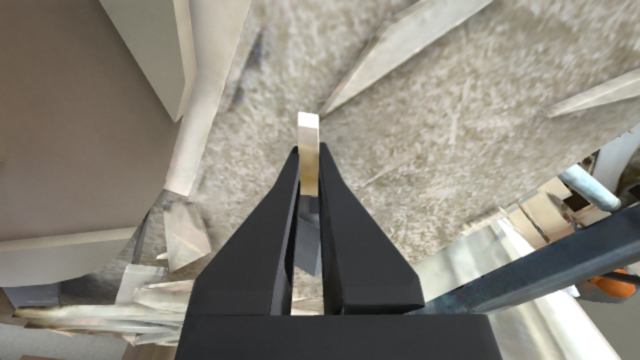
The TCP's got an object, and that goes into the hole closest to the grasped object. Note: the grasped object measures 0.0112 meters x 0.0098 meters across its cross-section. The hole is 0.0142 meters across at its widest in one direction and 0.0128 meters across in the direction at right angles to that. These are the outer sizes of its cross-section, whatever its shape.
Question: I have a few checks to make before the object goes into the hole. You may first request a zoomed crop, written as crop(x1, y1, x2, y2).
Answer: crop(230, 90, 380, 240)
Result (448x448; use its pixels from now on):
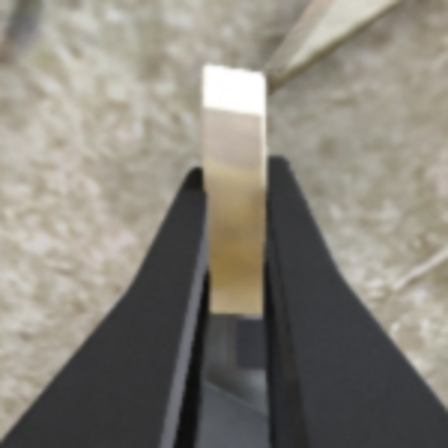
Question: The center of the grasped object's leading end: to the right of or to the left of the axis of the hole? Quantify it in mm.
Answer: left, 7.3 mm
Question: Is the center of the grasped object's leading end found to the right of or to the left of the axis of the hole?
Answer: left
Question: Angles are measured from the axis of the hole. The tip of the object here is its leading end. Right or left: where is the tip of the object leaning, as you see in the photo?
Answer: right
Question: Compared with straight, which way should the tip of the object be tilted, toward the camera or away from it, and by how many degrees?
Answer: Toward the camera, 7°
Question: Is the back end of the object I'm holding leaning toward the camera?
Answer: Yes.
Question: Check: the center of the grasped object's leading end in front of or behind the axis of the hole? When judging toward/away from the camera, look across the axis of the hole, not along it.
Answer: behind
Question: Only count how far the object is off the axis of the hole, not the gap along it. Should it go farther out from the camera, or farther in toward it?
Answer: Farther in toward the camera, 3.8 mm.
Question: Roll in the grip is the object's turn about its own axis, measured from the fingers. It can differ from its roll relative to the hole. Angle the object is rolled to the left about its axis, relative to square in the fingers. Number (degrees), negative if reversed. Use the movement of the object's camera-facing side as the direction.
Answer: 1
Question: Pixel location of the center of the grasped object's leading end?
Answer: (238, 295)
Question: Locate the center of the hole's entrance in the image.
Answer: (271, 344)
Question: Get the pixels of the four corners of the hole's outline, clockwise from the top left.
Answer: (235, 318), (306, 322), (310, 372), (234, 368)
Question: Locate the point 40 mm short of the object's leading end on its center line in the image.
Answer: (235, 124)
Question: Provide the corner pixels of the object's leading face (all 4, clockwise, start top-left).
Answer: (210, 275), (268, 276), (268, 317), (207, 316)
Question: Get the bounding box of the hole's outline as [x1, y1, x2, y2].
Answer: [234, 318, 310, 372]
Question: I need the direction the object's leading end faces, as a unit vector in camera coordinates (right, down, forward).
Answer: [-0.02, 0.65, 0.76]
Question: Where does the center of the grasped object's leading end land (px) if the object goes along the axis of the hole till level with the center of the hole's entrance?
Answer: (235, 326)
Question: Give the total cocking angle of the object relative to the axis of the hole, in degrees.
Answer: 8°
